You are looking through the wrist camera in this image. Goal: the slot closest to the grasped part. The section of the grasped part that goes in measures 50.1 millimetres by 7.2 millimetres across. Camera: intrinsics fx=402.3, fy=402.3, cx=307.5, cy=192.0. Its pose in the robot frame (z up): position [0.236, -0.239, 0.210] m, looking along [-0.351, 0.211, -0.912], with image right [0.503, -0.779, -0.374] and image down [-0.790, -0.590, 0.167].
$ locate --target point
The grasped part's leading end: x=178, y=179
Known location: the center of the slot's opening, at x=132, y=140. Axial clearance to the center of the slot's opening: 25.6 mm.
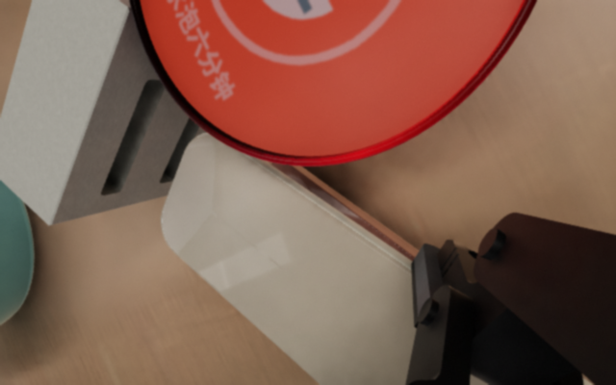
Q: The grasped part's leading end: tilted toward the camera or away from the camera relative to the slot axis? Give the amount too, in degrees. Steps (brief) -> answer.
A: If it were straight, the grasped part would be seen about 63° from end-on
It's seen about 53° from end-on
Its back end leans 63 - 53 = 10° toward the camera, so its leading end points away from the camera
Answer: 10° away
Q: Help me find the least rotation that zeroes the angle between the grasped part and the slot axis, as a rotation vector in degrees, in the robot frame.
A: [8, 0, -6]
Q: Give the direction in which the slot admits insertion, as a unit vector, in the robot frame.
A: [0.00, 1.00, 0.00]
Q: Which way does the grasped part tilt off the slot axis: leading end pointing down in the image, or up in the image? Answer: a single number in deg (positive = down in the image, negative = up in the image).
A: 1
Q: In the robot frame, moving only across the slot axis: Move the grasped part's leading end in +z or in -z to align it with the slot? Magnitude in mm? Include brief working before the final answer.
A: Move down in the image ≈ -0.3 mm, along [-0.85, 0.00, 0.52]
Move away from the camera ≈ -0.5 mm, along [-0.52, 0.00, -0.85]
z: -0.3 × 0.52 + -0.5 × -0.85 = 0.3 mm
Answer: 0.3 mm +z
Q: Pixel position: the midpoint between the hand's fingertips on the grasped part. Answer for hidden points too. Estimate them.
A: x=401, y=347
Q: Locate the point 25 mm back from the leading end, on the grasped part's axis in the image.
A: x=223, y=214
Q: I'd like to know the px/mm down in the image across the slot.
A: 2.6
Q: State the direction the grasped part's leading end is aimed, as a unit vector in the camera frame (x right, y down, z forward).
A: [-0.77, -0.52, 0.37]
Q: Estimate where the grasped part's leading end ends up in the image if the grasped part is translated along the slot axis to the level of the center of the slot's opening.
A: x=132, y=141
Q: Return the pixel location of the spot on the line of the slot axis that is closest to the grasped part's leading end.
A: x=178, y=178
